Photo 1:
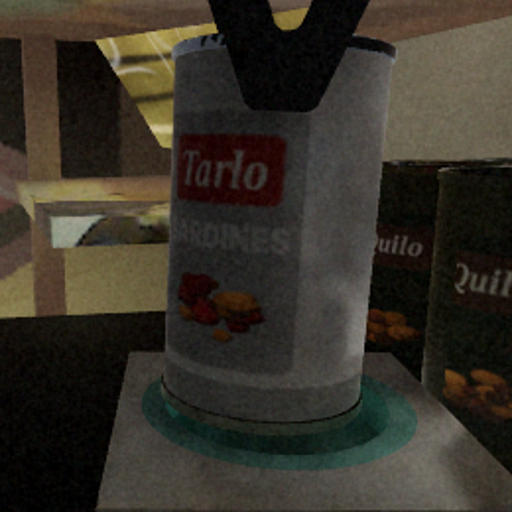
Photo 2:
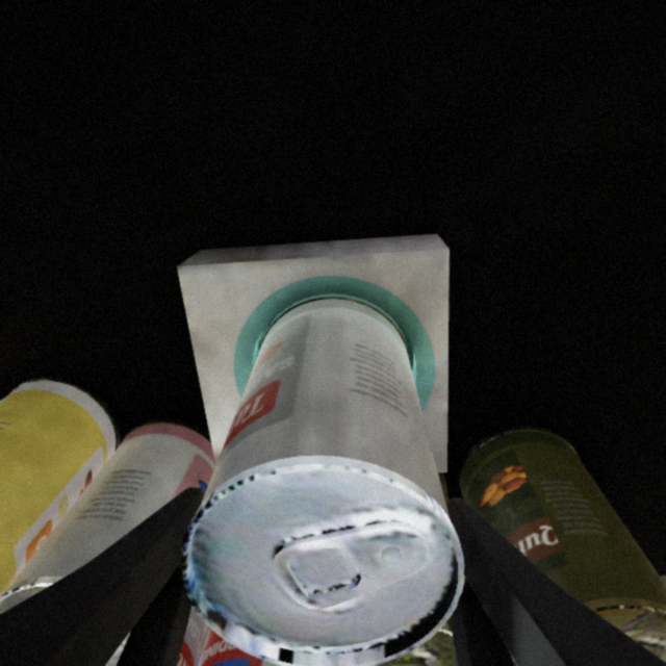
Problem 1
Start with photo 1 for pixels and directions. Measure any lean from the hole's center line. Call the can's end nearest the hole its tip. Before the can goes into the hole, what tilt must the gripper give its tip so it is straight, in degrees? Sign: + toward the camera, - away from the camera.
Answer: -2°
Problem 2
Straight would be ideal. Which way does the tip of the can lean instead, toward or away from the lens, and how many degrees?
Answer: Toward the lens, 2°
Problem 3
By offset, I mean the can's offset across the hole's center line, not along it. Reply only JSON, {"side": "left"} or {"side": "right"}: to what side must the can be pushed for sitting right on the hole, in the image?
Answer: {"side": "right"}
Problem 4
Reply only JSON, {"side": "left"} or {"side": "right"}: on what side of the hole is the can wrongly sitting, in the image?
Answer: {"side": "left"}
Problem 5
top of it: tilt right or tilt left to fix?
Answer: left
